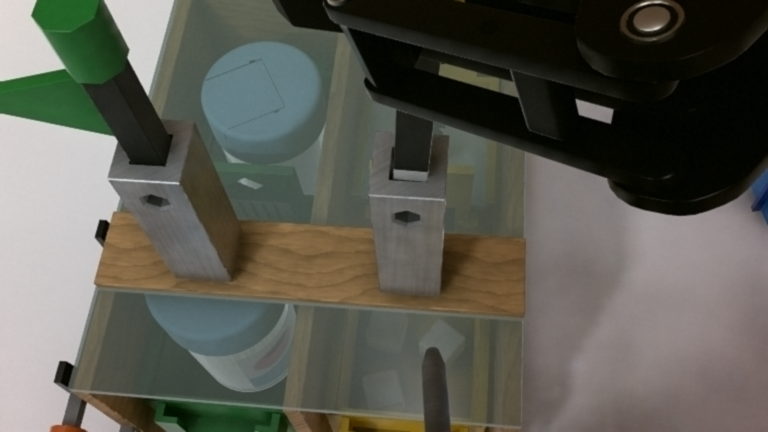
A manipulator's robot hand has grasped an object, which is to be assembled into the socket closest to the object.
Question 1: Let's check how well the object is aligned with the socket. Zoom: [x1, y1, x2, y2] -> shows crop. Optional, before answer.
[260, 52, 640, 432]
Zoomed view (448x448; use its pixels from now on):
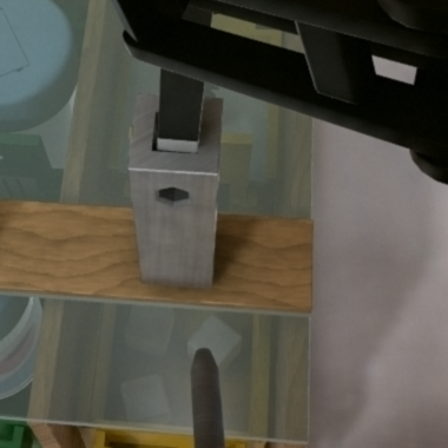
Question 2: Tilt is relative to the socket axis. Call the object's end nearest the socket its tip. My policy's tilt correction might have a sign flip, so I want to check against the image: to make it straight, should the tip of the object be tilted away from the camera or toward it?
The tip should be tilted toward the camera.
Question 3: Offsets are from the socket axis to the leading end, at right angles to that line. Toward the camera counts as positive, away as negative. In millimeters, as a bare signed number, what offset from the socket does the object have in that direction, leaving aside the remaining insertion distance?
3.1
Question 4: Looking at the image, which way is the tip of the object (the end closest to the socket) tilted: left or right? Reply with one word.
left
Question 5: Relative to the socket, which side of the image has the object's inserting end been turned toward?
Left
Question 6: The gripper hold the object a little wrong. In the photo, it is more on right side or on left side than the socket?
Right side
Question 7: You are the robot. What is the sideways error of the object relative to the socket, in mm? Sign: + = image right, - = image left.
+9.1 mm
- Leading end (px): x=203, y=351
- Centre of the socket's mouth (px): x=173, y=196
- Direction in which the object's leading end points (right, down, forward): [-0.01, -0.70, 0.71]
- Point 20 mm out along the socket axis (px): x=166, y=277
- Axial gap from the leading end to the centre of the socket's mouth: 37.2 mm
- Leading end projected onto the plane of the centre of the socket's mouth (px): x=213, y=193
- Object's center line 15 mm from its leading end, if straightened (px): x=198, y=423
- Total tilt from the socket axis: 19.2°
